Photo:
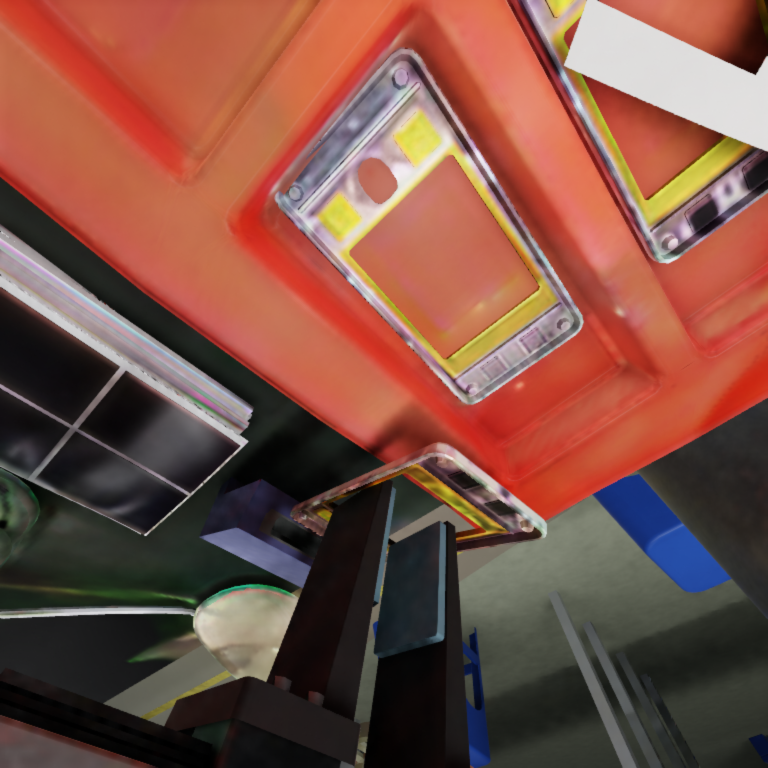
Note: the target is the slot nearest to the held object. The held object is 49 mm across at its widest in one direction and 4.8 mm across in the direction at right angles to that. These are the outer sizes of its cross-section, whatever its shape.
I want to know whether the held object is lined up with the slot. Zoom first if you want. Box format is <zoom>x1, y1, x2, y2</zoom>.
<zoom>130, 298, 600, 768</zoom>
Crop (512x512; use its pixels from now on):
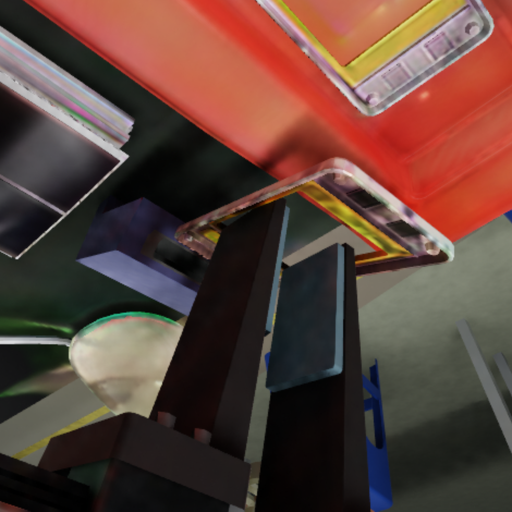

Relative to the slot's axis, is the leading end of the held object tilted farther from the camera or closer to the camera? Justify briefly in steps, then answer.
If it were straight, the held object would be seen about 36° from end-on
It's seen about 31° from end-on
Its back end leans 36 - 31 = 5° closer to the camera, so its leading end points farther from the camera
=> farther

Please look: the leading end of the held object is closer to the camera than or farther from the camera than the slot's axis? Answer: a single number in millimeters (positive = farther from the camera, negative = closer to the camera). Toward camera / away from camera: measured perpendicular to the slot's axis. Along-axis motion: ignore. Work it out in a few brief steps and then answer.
Leading end at (219, 260), slot at (205, 273)
Gap along the axis ≈ 13.3 mm
Pushed straight in, it lands at (202, 262)
Its miss has a component of 3.1 px closer to the camera
Scale that way ≈ 1.93 px/mm
Offset = 3.1 / 1.93 = 1.6 mm
=> -1.6

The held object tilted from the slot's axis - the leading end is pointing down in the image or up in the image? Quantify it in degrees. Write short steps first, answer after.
Leading end at (219, 260)
50 mm back along its center line: (294, 239)
If it were straight, that would be at (305, 246)
The difference has a component of 8.9 px up in the image
At about 3.13 px/mm, that's 8.9 / 3.13 = 2.8 mm
Its back end leans asin(2.8 / 50) = 3° that way, so its leading end points down in the image
=> down, 3°

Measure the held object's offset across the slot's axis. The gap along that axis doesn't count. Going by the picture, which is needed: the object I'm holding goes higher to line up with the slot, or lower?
lower

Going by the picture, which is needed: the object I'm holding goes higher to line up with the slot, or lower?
lower

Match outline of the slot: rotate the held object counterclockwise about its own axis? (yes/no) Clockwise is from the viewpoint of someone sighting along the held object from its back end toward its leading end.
yes
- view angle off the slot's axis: 34°
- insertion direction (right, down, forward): [-0.68, 0.35, 0.64]
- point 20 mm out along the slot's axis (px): (233, 270)
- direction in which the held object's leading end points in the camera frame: [-0.60, 0.42, 0.68]
